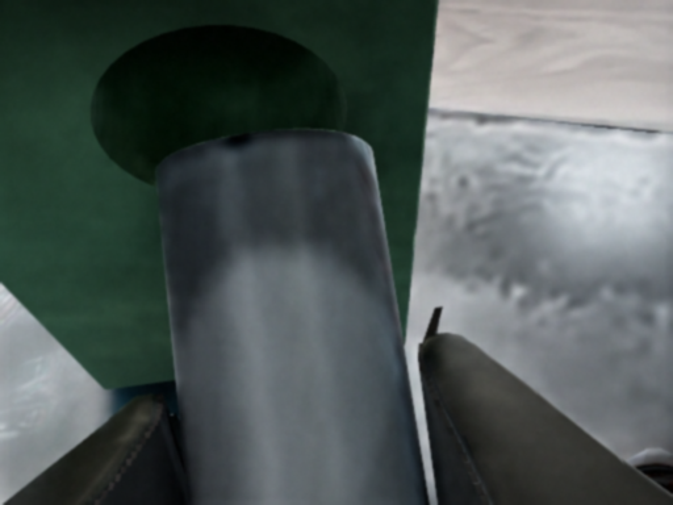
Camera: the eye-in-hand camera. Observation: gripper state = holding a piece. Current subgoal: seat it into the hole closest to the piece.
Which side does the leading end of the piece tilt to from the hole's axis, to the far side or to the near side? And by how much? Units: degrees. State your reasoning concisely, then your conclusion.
If it were straight, the piece would be seen about 52° from end-on
It's seen about 71° from end-on
Its tail end leans 71 - 52 = 19° to the far side, so its leading end points to the near side
So: Near side, 19 degrees

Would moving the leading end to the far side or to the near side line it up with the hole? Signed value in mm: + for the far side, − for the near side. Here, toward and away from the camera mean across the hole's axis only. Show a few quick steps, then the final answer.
Leading end at [264, 159], hole at [222, 124]
Gap along the axis ≈ 5.0 mm
Pushed straight in, it lands at [261, 122]
Its miss has a component of 0.7 px to the far side
Scale that way ≈ 6.41 px/mm
Offset = 0.7 / 6.41 = 0.1 mm
So: -0.1

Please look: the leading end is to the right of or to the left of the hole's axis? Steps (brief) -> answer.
Leading end at [264, 159], hole at [222, 124]
Gap along the axis ≈ 5.0 mm
Pushed straight in, it lands at [261, 122]
Its miss has a component of 38.4 px right
Scale that way ≈ 9.57 px/mm
Offset = 38.4 / 9.57 = 4.0 mm
So: Right

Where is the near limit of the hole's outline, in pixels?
[210, 24]

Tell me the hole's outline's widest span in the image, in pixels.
256 px

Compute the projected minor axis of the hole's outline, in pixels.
172 px

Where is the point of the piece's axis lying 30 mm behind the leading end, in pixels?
[304, 462]

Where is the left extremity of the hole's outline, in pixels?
[93, 132]

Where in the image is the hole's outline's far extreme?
[231, 197]

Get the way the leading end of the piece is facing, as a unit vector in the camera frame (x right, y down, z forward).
[-0.14, -0.97, 0.19]

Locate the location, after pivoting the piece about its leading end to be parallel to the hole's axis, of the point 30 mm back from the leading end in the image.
[294, 452]
